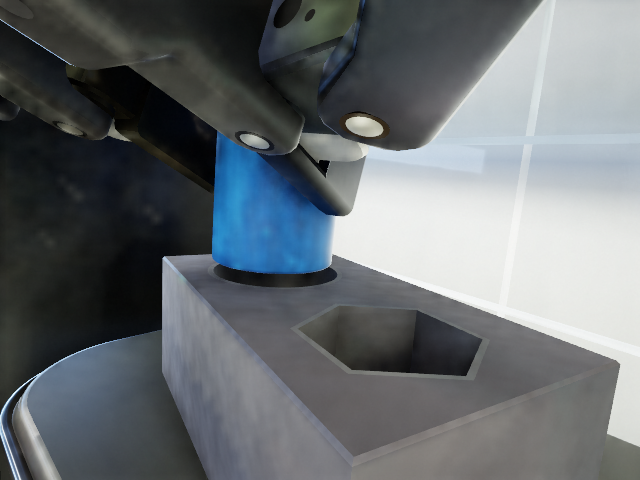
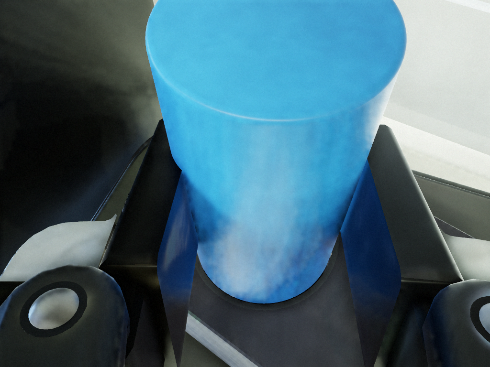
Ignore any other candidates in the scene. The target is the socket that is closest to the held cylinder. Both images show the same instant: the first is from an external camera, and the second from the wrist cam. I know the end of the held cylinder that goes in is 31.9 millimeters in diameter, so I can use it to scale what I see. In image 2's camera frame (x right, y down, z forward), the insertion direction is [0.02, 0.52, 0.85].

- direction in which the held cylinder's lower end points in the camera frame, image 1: [-0.08, 0.98, 0.16]
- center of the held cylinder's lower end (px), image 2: (263, 238)
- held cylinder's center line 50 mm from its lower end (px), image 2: (272, 86)
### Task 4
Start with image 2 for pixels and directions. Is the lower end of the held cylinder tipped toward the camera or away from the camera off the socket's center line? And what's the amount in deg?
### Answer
toward, 1°
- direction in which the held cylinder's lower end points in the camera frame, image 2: [0.01, 0.53, 0.85]
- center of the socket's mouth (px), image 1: (276, 270)
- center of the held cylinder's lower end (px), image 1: (272, 260)
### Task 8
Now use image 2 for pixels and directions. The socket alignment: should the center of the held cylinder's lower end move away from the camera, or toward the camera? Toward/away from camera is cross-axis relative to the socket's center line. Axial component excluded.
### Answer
away
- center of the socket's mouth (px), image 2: (264, 236)
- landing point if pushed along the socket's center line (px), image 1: (272, 271)
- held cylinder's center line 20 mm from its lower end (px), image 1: (277, 185)
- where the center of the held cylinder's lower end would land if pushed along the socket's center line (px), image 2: (263, 244)
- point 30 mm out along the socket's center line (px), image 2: (266, 168)
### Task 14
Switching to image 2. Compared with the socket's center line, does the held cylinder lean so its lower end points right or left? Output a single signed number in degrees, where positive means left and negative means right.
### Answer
1
